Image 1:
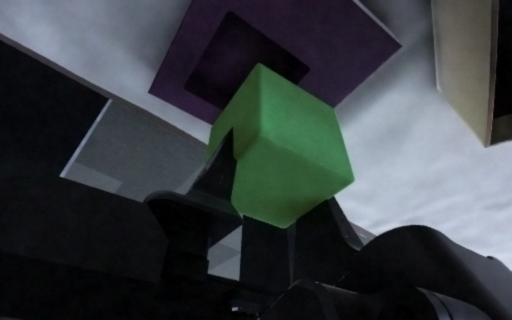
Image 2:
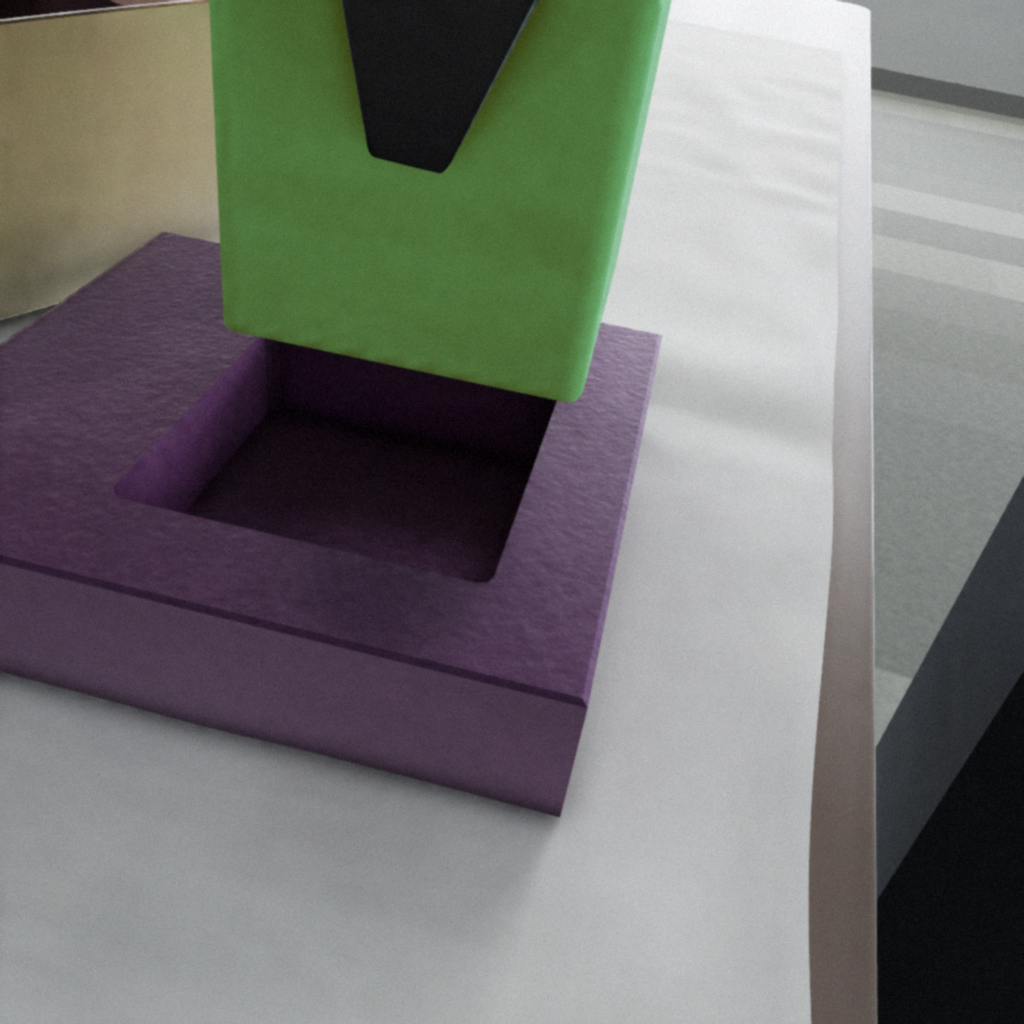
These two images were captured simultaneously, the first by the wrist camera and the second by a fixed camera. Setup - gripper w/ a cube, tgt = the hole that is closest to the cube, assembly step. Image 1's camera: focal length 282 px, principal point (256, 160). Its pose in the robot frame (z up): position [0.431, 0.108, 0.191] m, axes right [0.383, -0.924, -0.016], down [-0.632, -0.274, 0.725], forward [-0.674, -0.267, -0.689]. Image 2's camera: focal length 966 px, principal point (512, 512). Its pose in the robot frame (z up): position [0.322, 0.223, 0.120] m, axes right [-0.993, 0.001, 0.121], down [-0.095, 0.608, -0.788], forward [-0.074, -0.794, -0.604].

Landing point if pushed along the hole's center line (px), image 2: (434, 376)
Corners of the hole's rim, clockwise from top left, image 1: (228, 8), (311, 68), (256, 128), (182, 88)
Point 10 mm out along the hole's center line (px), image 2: (363, 386)
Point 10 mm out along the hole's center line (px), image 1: (244, 87)
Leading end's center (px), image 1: (270, 118)

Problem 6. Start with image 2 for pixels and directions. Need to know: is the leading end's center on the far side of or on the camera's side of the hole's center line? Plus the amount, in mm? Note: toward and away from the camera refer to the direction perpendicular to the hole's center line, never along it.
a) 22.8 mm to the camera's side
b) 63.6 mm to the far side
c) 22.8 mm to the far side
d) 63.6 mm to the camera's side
c
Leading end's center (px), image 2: (441, 298)
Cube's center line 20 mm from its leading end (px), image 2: (451, 192)
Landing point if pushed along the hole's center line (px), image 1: (270, 103)
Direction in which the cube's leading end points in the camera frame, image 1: [0.01, -0.74, 0.67]
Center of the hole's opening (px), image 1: (244, 78)
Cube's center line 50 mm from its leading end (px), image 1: (273, 176)

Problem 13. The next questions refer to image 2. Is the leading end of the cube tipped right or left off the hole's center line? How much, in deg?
Left, 1°

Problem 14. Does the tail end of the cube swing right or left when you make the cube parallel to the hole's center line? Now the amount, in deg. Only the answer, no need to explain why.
Left, 1°
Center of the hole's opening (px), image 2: (361, 435)

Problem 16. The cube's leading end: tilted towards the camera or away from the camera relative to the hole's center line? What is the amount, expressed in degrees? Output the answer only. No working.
Towards, 1°

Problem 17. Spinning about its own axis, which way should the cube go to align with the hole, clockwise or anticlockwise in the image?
It should go clockwise.

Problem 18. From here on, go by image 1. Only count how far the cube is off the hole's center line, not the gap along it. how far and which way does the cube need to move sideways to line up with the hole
17.6 mm left

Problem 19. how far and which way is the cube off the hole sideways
17.6 mm right
